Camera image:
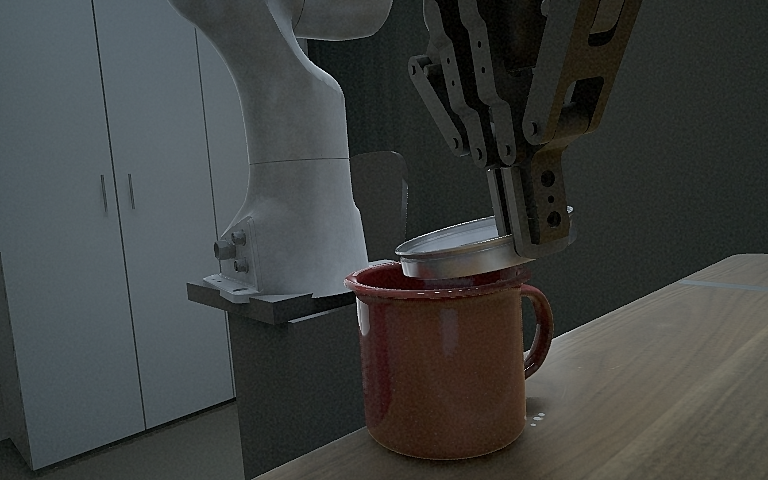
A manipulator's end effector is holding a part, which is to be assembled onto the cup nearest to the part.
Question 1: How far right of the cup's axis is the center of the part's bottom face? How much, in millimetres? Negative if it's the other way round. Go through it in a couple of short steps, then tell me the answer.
Leading end at [487, 254], cup at [435, 271]
Gap along the axis ≈ 8.0 mm
Pushed straight on, it lands at [488, 270]
Its miss has a component of 52.6 px right
Scale that way ≈ 2.03 px/mm
Offset = 52.6 / 2.03 = 25.9 mm
Final answer: 25.9
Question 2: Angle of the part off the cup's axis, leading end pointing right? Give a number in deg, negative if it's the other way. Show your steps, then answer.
Leading end at [487, 254]
10 mm back along its center line: [483, 234]
If it were straight, that would be at [486, 234]
The difference has a component of 3.7 px left
At about 2.09 px/mm, that's 3.7 / 2.09 = 1.8 mm
Its tail end leans asin(1.8 / 10) = 10° that way, so its leading end points right
Final answer: 10
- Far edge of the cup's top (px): [438, 257]
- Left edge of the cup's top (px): [345, 275]
